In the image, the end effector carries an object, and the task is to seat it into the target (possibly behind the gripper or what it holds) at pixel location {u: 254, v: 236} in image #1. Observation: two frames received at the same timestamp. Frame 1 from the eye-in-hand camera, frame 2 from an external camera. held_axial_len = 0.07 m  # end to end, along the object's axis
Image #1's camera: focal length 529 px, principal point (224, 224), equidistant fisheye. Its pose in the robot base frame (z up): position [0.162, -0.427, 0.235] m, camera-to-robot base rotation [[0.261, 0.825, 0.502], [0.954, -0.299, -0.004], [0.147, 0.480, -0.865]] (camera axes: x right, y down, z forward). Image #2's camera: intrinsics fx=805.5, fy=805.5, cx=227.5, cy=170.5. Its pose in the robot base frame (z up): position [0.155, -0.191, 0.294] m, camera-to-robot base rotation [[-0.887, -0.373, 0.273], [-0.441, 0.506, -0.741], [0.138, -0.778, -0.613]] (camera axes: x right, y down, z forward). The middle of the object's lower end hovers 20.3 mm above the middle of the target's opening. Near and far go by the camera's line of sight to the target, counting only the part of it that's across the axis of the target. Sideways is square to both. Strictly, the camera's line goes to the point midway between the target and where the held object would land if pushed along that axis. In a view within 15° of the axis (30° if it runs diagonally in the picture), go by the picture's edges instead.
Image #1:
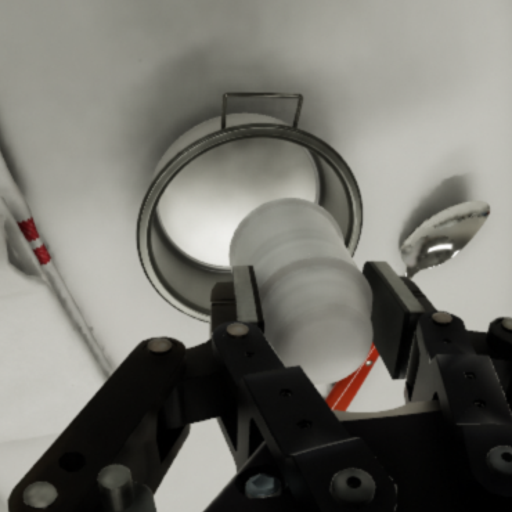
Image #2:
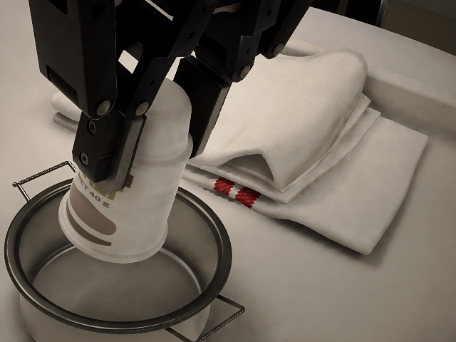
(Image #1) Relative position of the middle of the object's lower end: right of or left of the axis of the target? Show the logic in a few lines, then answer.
Leading end at (286, 253), target at (254, 236)
Gap along the axis ≈ 20.3 mm
Pushed straight in, it lands at (275, 227)
Its miss has a component of 21.7 px right
Scale that way ≈ 2.35 px/mm
Offset = 21.7 / 2.35 = 9.2 mm
Final answer: right
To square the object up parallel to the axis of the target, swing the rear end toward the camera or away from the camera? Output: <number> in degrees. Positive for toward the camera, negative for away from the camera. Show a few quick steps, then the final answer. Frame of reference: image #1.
Leading end at (286, 253)
50 mm back along its center line: (313, 315)
If it were straight, that would be at (324, 335)
The difference has a component of 20.9 px toward the camera
At about 2.28 px/mm, that's 20.9 / 2.28 = 9.2 mm
Its rear end leans asin(9.2 / 50) = 11° that way, so its leading end points away from the camera
Final answer: -11
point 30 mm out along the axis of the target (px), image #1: (270, 275)
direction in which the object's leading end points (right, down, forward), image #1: [-0.06, -0.34, 0.94]
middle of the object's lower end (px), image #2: (113, 221)
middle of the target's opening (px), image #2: (120, 243)
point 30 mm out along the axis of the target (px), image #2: (124, 191)
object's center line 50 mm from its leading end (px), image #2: (143, 131)
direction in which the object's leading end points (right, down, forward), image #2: [-0.31, 0.72, 0.62]
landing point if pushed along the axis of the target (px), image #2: (110, 256)
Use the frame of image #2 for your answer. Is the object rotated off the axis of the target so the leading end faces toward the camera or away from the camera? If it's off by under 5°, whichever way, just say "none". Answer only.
none
